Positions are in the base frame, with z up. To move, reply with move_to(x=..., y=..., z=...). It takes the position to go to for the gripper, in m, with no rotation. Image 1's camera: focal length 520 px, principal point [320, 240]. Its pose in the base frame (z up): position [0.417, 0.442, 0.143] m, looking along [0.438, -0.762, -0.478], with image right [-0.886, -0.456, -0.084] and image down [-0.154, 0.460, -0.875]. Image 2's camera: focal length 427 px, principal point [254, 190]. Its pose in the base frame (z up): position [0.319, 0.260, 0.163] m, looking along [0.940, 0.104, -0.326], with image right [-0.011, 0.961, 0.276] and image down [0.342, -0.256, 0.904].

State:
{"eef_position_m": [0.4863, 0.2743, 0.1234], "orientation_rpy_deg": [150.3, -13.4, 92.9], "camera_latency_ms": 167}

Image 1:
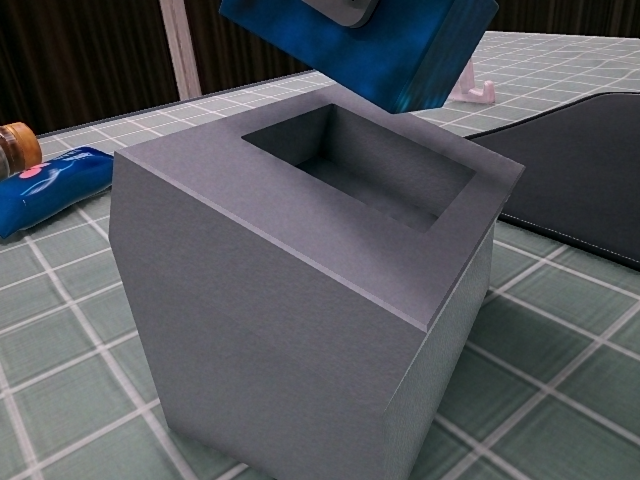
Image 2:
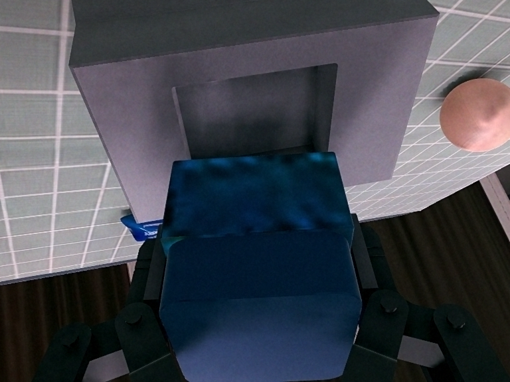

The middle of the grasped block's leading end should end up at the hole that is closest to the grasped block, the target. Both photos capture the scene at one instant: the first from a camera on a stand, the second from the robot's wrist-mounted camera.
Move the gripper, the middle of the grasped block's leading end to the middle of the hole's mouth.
move_to(x=0.4740, y=0.2829, z=0.0954)
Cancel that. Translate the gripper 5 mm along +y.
move_to(x=0.4863, y=0.2793, z=0.1234)
